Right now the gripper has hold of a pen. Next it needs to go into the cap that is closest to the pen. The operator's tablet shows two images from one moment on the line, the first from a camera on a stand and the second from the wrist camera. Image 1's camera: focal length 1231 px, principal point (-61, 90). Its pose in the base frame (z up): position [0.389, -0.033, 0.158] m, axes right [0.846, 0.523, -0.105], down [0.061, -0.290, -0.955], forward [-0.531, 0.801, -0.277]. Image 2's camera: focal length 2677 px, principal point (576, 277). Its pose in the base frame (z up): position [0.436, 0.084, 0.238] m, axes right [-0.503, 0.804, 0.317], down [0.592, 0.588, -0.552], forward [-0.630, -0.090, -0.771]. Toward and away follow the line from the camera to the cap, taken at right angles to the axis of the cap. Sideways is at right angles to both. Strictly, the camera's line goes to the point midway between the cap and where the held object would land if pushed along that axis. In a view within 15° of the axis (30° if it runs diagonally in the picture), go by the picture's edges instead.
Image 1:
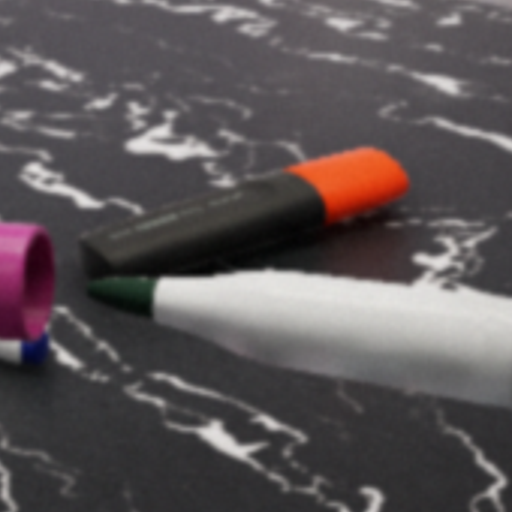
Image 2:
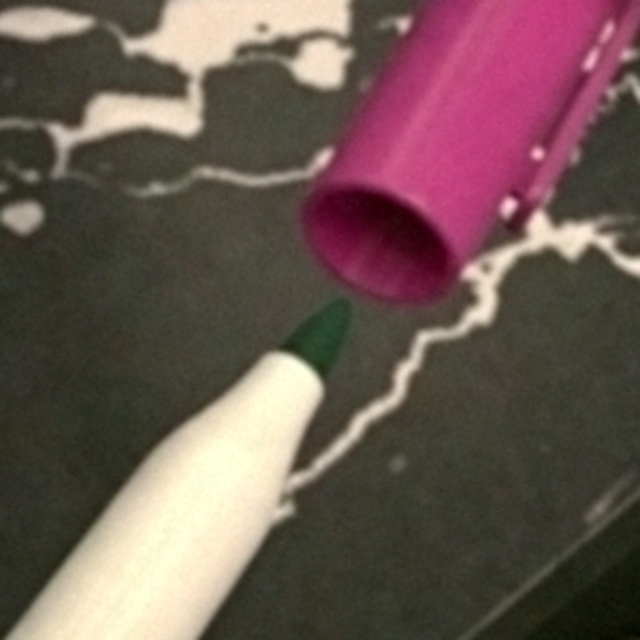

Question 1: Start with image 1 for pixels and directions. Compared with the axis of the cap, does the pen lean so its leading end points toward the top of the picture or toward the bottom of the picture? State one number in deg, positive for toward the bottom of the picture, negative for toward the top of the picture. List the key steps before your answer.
Leading end at (86, 289)
30 mm back along its center line: (437, 341)
If it were straight, that would be at (439, 318)
The difference has a component of 23.2 px toward the bottom of the picture
At about 12.4 px/mm, that's 23.2 / 12.4 = 1.9 mm
Its back end leans asin(1.9 / 30) = 4° that way, so its leading end points toward the top of the picture
Answer: -4
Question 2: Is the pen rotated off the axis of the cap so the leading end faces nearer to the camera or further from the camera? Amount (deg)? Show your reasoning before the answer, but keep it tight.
If it were straight, the pen would be seen about 75° from end-on
It's seen about 72° from end-on
Its back end leans 75 - 72 = 3° nearer to the camera, so its leading end points further from the camera
Answer: further, 3°
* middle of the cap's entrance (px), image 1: (38, 283)
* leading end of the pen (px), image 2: (348, 299)
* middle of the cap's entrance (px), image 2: (378, 245)
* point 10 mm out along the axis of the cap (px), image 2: (311, 361)
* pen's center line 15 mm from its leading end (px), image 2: (221, 476)
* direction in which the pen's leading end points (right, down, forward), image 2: [0.43, -0.67, 0.60]
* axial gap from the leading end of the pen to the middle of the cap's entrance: 4.6 mm
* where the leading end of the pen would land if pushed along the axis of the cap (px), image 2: (379, 247)
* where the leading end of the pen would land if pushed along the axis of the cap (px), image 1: (38, 285)
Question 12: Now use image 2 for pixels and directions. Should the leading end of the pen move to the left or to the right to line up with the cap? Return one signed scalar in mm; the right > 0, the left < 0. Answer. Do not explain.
-0.1
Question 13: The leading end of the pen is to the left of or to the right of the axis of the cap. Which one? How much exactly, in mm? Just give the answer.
right, 0.1 mm
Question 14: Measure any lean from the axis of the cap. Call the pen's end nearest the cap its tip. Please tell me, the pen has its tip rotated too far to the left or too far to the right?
Too far to the right.
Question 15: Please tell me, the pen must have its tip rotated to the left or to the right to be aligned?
To the left.
